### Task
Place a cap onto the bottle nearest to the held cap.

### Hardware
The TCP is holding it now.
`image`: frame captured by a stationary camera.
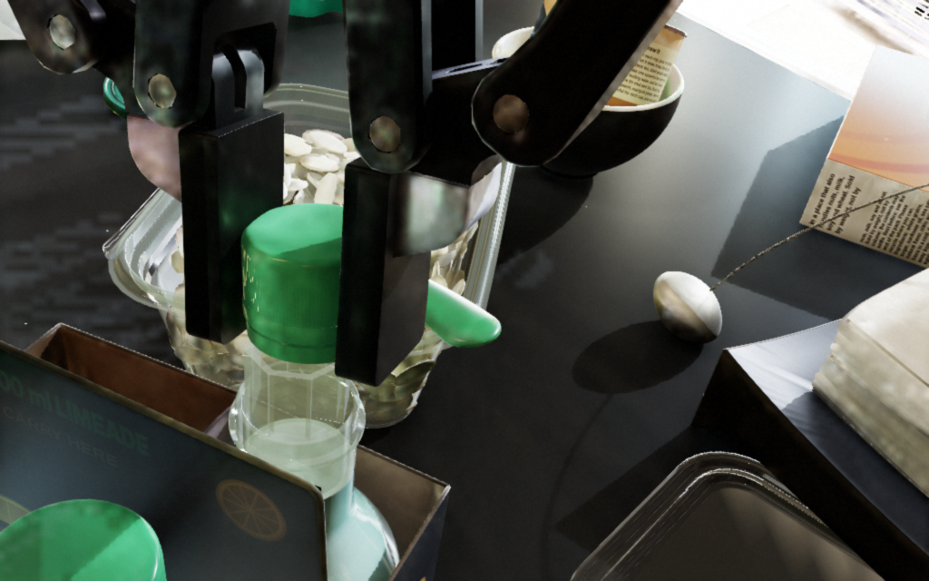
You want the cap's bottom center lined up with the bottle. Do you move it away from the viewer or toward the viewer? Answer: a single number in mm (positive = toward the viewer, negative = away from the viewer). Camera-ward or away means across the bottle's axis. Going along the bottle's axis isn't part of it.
0.2
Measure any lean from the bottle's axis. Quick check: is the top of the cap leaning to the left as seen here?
Yes.
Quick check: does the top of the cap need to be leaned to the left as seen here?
No.
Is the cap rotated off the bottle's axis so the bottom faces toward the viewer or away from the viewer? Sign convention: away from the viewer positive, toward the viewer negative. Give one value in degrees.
-8.0
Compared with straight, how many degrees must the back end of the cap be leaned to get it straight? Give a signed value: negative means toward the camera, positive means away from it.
-8.0°
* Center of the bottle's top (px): [299, 342]
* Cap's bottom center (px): [315, 326]
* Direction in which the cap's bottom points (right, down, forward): [-0.07, 0.87, 0.50]
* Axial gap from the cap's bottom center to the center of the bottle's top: 3.8 mm
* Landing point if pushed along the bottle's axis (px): [314, 342]
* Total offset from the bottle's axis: 2.7 mm
